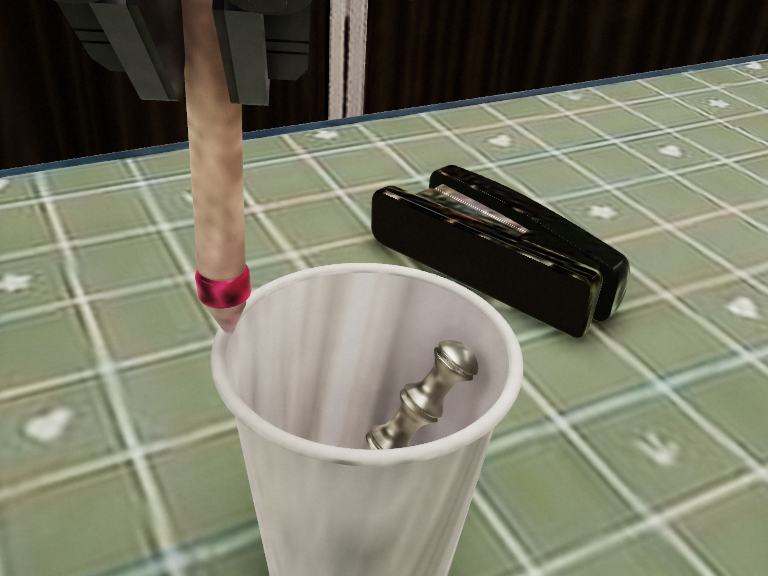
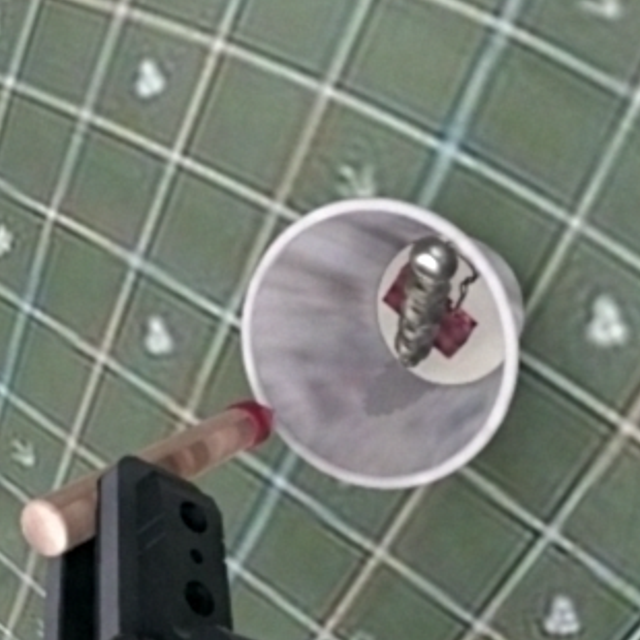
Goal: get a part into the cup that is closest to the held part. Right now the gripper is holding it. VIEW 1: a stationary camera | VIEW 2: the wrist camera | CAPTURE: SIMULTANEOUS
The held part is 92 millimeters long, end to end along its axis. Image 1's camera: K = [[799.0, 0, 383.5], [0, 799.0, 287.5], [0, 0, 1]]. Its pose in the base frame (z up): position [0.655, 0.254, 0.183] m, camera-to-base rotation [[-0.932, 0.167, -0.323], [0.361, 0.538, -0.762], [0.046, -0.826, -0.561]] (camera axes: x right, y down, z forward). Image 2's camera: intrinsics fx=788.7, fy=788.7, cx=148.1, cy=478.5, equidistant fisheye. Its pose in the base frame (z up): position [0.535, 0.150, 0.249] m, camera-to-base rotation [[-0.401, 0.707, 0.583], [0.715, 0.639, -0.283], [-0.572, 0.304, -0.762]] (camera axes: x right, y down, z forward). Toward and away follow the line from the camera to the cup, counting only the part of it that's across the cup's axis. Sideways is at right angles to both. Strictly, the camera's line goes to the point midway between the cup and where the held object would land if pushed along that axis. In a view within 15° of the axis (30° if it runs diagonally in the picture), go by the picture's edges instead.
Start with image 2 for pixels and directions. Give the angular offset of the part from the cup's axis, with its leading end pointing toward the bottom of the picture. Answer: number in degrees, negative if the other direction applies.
0

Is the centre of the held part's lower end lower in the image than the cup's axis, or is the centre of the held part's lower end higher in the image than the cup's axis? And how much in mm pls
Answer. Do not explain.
3 mm lower

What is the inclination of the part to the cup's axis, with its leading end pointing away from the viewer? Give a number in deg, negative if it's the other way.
1

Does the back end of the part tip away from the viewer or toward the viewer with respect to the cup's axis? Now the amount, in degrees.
1 degree toward

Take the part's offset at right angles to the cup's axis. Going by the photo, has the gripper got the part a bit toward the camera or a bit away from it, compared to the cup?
A bit away from the camera, 33 mm.

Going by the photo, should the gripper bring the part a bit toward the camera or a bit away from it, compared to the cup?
A bit toward the camera, 33 mm.
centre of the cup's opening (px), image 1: (368, 343)
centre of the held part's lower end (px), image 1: (229, 335)
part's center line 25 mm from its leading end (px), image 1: (223, 244)
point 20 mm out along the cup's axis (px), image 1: (371, 273)
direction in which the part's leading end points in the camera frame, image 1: [-0.06, 0.83, 0.56]
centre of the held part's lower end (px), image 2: (273, 411)
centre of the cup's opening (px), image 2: (370, 347)
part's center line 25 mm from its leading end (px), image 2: (227, 434)
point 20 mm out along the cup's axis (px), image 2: (340, 361)
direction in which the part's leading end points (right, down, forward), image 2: [0.57, -0.29, 0.77]
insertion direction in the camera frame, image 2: [0.57, -0.30, 0.76]
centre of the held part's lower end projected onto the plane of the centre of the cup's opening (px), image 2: (274, 410)
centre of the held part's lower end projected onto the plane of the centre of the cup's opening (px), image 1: (229, 338)
